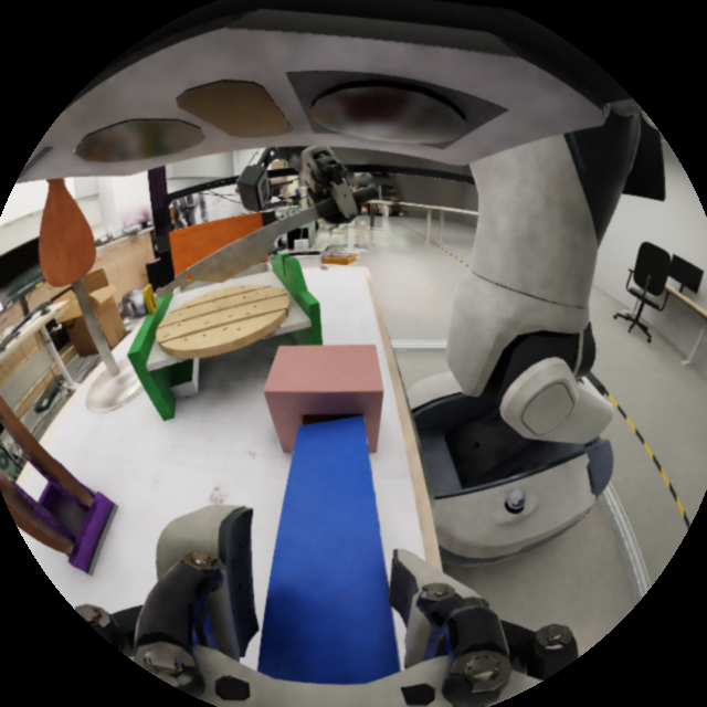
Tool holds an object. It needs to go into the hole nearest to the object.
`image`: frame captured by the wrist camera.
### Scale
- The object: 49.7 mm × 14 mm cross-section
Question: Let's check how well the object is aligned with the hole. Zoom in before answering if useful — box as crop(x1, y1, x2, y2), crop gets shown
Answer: crop(140, 377, 470, 707)
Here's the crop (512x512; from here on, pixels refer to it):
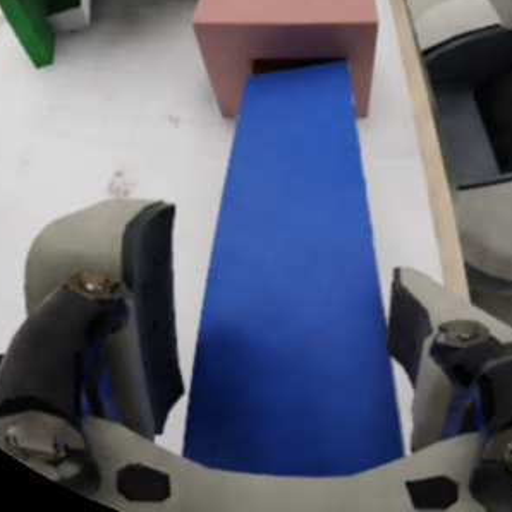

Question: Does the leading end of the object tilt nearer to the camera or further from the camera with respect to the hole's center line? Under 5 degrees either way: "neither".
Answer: further

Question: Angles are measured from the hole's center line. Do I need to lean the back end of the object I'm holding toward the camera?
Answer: No.

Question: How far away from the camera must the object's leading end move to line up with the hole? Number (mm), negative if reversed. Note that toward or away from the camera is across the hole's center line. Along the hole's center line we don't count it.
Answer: 0

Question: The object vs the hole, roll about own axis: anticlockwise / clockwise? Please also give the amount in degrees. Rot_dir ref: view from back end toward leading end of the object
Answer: 10 degrees anticlockwise

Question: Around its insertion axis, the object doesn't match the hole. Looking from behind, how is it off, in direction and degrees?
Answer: Counter-clockwise by 10°

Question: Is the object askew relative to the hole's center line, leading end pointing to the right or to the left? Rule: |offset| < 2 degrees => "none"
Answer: none
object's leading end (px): (298, 79)
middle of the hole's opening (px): (298, 68)
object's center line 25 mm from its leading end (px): (297, 112)
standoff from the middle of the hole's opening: 7 mm
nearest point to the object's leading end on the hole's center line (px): (298, 79)
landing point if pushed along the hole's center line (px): (299, 68)
